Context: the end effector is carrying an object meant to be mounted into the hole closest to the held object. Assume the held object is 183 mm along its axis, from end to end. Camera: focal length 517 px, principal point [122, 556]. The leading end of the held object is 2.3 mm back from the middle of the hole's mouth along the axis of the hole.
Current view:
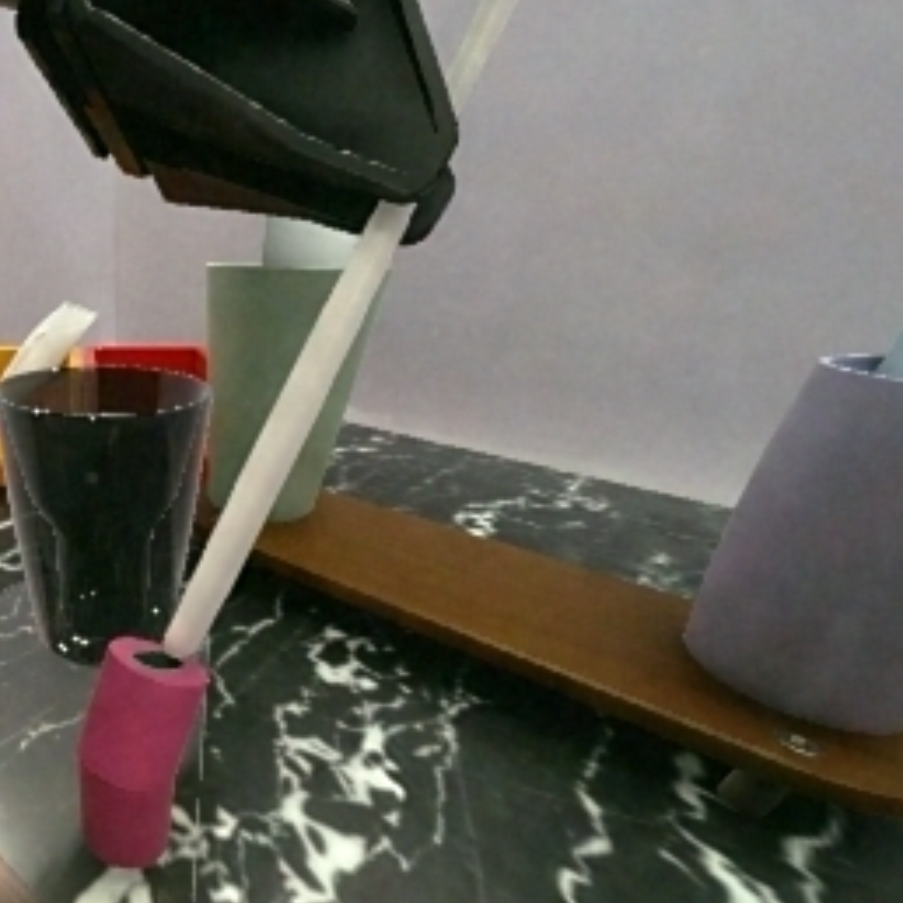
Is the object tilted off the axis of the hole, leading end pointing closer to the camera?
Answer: No

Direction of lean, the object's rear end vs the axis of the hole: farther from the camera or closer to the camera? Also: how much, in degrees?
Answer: 5° closer

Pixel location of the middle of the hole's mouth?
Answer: [158, 660]

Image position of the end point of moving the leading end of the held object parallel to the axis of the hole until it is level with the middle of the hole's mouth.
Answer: [172, 664]

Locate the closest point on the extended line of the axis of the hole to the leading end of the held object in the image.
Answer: [161, 652]

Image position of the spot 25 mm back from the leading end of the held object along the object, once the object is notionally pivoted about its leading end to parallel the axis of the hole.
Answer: [204, 571]

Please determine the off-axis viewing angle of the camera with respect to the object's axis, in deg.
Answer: 68

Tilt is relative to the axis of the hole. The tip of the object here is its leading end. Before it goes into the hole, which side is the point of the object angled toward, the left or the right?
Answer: It's angled toward the left.
